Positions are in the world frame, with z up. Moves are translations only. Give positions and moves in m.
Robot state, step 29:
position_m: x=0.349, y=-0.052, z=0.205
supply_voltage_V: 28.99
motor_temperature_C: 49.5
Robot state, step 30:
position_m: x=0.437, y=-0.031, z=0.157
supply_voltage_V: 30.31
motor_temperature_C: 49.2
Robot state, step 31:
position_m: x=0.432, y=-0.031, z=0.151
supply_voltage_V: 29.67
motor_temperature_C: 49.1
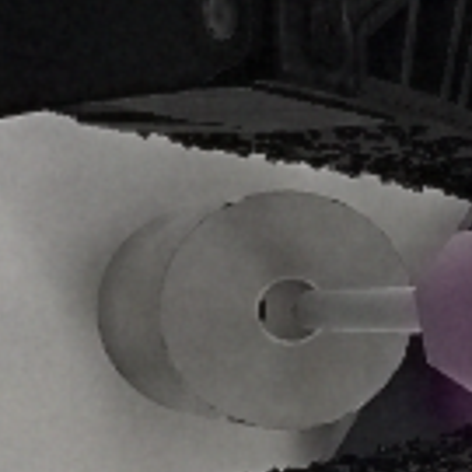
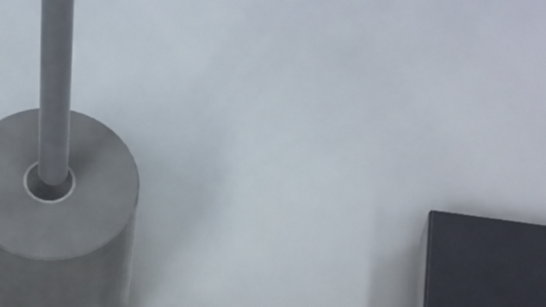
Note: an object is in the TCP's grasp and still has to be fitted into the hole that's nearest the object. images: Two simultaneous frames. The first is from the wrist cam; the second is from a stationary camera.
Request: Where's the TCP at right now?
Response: x=0.432, y=-0.031, z=0.151
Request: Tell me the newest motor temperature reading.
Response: 49.1 C
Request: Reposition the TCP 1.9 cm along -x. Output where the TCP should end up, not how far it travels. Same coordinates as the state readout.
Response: x=0.413, y=-0.031, z=0.151
